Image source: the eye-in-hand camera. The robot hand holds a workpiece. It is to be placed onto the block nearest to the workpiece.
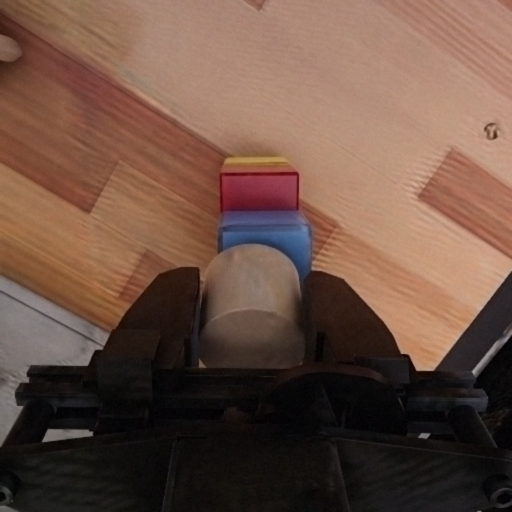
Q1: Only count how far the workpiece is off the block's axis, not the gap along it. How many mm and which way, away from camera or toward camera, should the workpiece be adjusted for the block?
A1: 1.1 mm toward the camera.
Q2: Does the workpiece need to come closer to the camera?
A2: Yes.
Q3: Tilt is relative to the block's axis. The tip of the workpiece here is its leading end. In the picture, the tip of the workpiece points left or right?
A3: right
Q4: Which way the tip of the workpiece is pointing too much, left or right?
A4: It points too much to the right.
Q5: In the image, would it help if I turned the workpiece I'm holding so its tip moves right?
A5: No
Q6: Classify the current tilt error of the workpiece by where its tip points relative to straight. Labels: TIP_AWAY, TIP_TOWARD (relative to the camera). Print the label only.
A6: TIP_TOWARD
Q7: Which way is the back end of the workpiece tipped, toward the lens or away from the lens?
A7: Away from the lens
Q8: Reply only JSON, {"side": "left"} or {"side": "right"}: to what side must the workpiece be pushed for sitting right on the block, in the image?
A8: {"side": "right"}
